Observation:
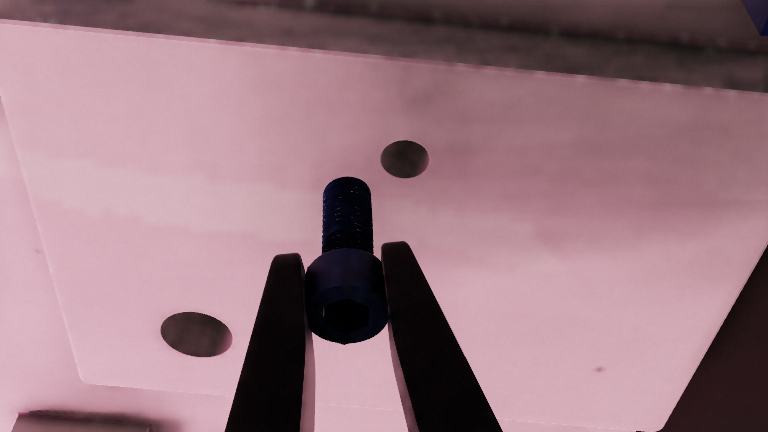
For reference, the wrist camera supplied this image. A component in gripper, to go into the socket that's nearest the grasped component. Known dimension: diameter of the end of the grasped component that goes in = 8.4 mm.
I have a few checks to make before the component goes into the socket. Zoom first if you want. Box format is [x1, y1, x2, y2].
[240, 10, 590, 360]
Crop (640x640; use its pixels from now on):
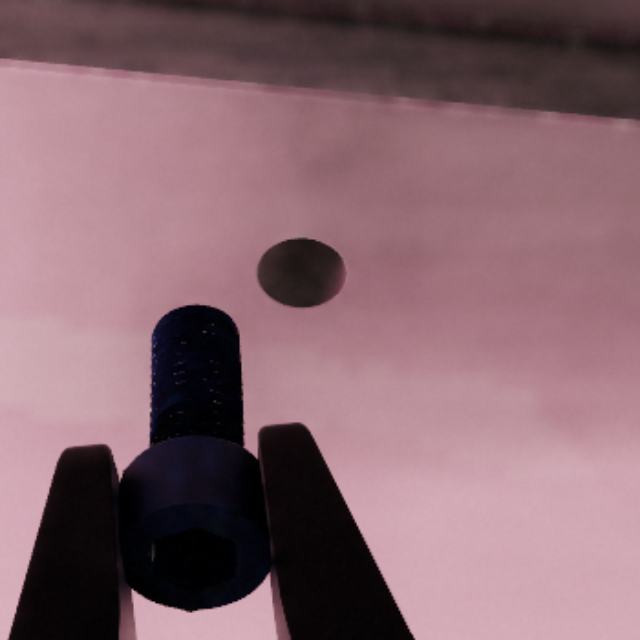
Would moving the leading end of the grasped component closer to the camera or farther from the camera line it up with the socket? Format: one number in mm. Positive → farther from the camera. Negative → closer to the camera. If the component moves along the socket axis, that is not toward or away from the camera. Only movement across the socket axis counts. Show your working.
Leading end at (195, 335), socket at (301, 274)
Gap along the axis ≈ 14.9 mm
Pushed straight in, it lands at (206, 237)
Its miss has a component of 29.6 px closer to the camera
Scale that way ≈ 7.65 px/mm
Offset = 29.6 / 7.65 = 3.9 mm
Final answer: 3.9
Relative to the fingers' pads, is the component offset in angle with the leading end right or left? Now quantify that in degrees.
right, 4°
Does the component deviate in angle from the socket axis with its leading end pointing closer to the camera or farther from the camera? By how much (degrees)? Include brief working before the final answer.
Leading end at (195, 335)
20 mm back along its center line: (196, 483)
If it were straight, that would be at (177, 492)
The difference has a component of 8.7 px closer to the camera
At about 8.01 px/mm, that's 8.7 / 8.01 = 1.1 mm
Its rear end leans asin(1.1 / 20) = 3° that way, so its leading end points farther from the camera
Final answer: farther, 3°
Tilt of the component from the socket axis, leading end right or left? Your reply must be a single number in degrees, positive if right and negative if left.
-4
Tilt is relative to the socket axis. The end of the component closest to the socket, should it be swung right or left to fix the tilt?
It should be swung right.
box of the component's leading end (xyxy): [151, 299, 239, 368]
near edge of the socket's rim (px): (305, 239)
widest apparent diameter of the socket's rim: 87 px
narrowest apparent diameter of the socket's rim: 67 px
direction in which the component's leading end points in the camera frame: [-0.04, -0.65, 0.76]
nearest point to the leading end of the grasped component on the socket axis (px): (297, 373)
